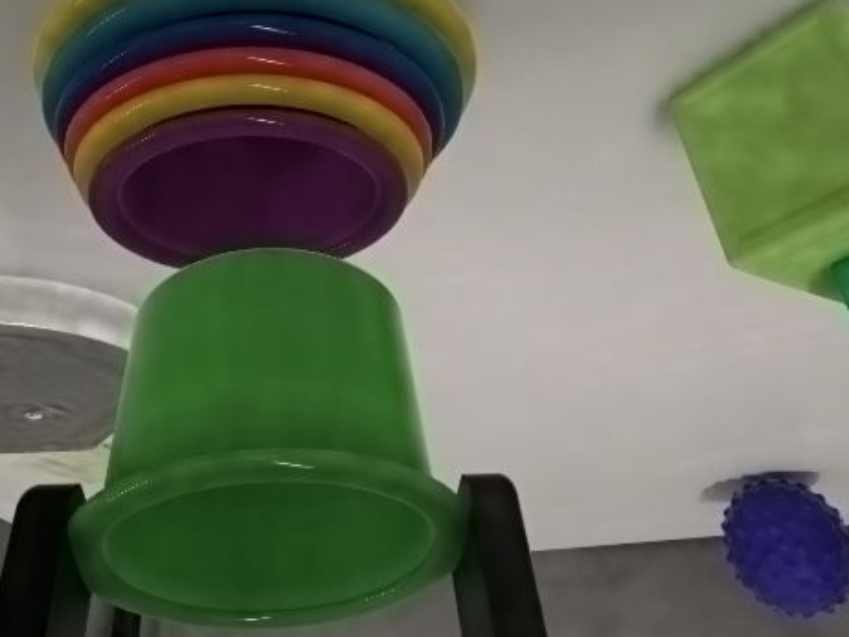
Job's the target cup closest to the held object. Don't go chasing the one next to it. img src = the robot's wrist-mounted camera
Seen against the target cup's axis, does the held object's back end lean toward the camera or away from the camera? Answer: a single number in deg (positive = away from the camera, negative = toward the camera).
-11

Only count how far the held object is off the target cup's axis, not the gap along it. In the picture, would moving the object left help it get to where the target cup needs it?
Yes

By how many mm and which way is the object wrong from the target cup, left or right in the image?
3.2 mm right

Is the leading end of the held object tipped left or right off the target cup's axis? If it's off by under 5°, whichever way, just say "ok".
ok

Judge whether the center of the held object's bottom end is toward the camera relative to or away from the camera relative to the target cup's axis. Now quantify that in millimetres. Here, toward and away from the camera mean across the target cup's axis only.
1.7 mm toward

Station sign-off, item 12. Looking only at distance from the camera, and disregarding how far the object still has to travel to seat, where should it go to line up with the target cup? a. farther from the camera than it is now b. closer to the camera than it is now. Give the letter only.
a

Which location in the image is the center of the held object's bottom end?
(269, 320)

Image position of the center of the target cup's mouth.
(250, 211)

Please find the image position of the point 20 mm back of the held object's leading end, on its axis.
(269, 438)

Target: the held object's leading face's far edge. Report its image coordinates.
(268, 386)

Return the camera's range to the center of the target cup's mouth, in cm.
16.5 cm

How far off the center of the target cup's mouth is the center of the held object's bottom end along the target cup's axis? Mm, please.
21.4 mm

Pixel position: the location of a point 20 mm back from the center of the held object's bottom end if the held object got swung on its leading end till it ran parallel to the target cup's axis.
(271, 447)

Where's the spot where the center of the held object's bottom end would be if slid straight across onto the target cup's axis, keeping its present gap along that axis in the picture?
(250, 324)

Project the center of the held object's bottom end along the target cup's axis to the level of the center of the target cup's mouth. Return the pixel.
(267, 206)
